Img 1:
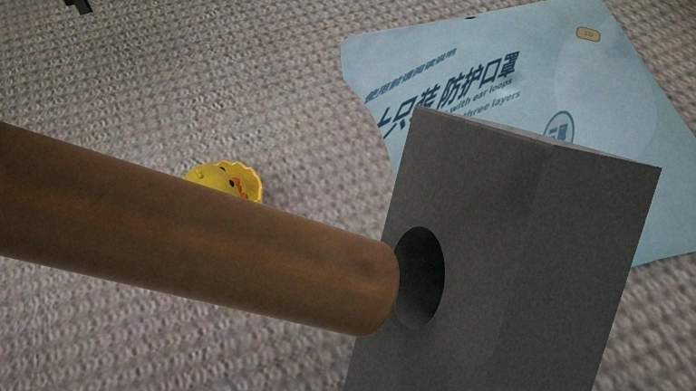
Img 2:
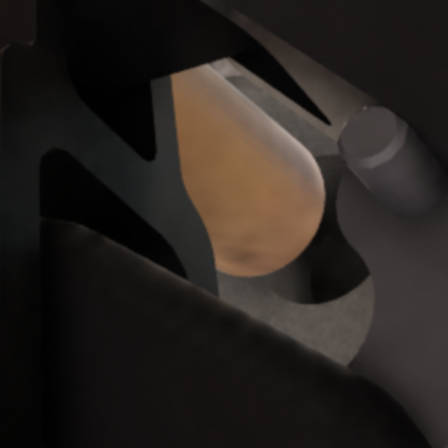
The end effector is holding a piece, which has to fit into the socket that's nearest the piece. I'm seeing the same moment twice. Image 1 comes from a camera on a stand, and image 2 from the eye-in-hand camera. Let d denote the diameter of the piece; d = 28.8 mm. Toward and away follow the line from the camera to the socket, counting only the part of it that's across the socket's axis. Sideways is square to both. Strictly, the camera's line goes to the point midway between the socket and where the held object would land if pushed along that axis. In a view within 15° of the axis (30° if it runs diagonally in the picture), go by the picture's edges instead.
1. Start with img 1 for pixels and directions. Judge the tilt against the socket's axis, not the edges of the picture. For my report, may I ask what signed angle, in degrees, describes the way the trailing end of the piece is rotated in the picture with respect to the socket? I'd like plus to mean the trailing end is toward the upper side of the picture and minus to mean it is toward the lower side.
+9°

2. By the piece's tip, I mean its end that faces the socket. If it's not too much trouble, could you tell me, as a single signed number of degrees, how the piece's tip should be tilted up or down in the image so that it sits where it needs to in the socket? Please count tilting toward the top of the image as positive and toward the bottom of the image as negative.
+9°

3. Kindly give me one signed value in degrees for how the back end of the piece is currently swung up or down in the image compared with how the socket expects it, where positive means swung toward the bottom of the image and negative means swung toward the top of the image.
-9°

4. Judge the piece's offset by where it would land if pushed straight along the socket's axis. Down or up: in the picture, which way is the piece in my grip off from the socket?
down

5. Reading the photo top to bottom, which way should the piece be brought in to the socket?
Toward the top

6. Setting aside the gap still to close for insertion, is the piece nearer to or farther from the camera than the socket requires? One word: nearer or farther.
nearer

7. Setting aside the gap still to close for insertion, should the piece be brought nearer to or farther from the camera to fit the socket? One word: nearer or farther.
farther

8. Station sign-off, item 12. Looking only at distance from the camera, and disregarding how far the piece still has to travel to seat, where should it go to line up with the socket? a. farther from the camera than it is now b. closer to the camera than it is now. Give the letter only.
a

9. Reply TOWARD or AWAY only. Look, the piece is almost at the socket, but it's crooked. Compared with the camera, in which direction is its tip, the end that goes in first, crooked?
AWAY

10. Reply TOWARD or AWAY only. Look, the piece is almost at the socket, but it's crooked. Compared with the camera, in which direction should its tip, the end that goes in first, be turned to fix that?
TOWARD
